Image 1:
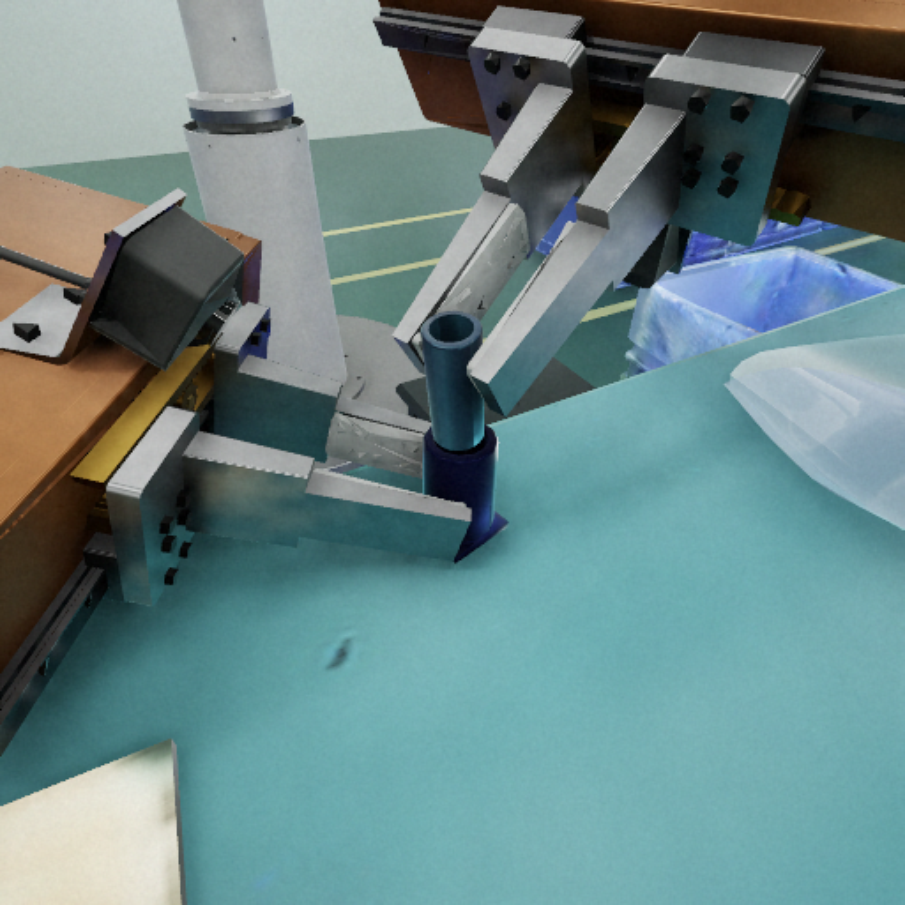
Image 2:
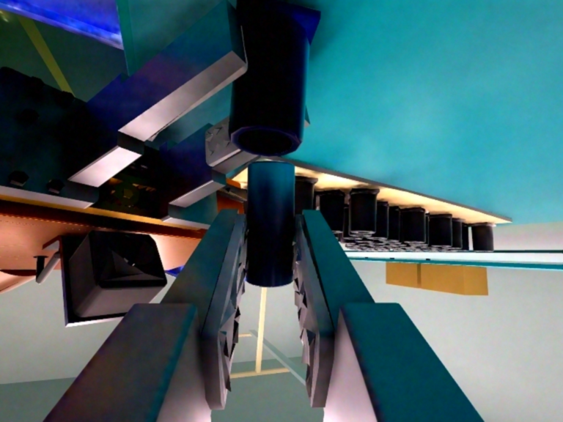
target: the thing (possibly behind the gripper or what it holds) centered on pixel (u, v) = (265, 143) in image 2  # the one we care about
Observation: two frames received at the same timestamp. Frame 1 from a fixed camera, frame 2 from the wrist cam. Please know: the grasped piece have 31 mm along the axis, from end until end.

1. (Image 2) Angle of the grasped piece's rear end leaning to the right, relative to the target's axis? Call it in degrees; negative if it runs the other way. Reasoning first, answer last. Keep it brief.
Leading end at (271, 164)
30 mm back along its center line: (269, 277)
If it were straight, that would be at (262, 280)
The difference has a component of 7.6 px to the right
At about 3.91 px/mm, that's 7.6 / 3.91 = 1.9 mm
Its rear end leans asin(1.9 / 30) = 4° that way, so its leading end points to the left
Final answer: 4
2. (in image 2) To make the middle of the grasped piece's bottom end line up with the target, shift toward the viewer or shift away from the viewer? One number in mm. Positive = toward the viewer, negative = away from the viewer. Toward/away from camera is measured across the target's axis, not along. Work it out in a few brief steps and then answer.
Image 2: leading end at (271, 164), target at (265, 143)
Image 1: leading end at (458, 432), target at (460, 437)
Let g be the gap along the axis, d the offset away from image 2's camera, and s the offset to the right in image 2
s ≈ 2.1 mm
In image 2 it looks 5.4 mm out along the axis: 0.91 g + 0.41 d - 0.01 s = 5.4
In image 1 it looks 1.1 mm out along the axis: 0.78 g - 0.48 d - 0.4 s = 1.1
Solving: g = 4.5 mm, d = 3.3 mm
Final answer: 3.3
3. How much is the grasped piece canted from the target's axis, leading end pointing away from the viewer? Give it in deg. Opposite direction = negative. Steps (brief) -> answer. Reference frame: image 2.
If it were straight, the grasped piece would be seen about 70° from end-on
It's seen about 80° from end-on
Its rear end leans 80 - 70 = 10° away from the viewer, so its leading end points toward the viewer
Final answer: -10
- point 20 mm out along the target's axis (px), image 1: (462, 368)
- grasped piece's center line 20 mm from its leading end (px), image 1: (454, 369)
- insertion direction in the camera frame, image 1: [-0.01, 0.77, 0.64]
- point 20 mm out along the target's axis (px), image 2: (258, 220)
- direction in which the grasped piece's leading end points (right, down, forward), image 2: [0.01, -1.00, 0.00]
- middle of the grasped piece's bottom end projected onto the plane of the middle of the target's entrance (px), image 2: (272, 148)
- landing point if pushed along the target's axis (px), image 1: (458, 446)
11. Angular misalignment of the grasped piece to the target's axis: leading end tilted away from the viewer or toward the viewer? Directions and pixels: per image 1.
away
